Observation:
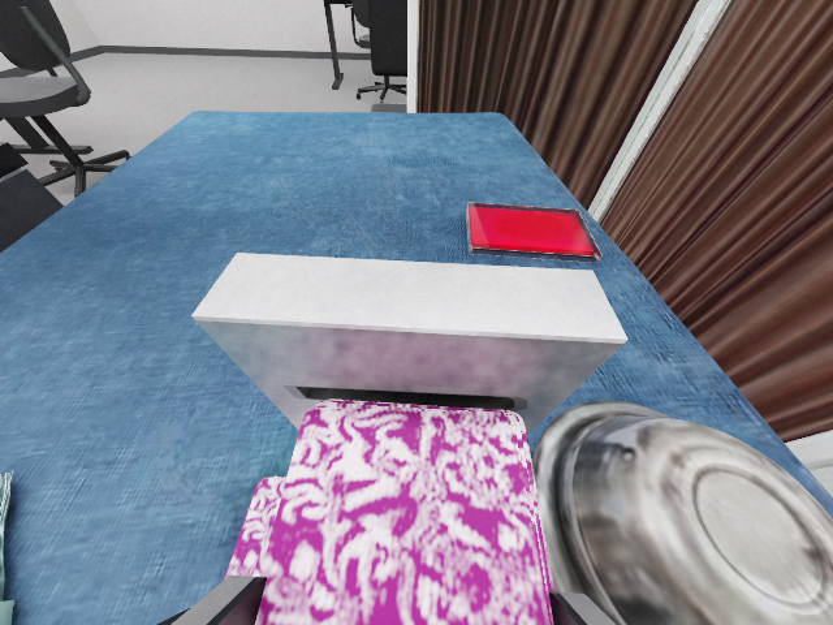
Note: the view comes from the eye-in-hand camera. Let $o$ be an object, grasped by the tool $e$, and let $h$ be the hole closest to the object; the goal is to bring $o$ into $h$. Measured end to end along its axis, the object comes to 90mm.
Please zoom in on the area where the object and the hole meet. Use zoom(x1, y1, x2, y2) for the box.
zoom(150, 115, 660, 625)
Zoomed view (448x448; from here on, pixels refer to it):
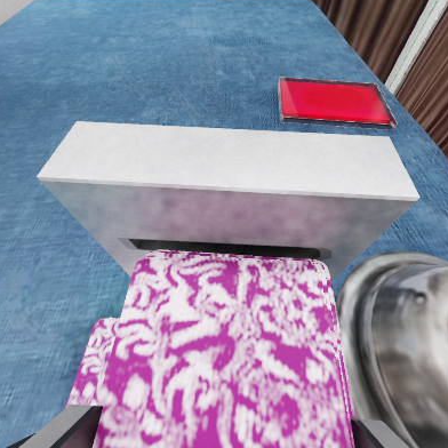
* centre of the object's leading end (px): (235, 255)
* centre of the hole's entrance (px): (226, 249)
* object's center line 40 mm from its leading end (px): (227, 426)
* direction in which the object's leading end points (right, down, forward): [0.05, -0.79, 0.61]
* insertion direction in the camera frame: [0.05, -0.77, 0.64]
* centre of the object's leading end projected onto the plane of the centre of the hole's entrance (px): (235, 249)
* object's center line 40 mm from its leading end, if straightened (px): (227, 427)

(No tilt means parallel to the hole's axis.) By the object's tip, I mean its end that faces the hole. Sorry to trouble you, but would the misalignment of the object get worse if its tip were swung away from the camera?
No
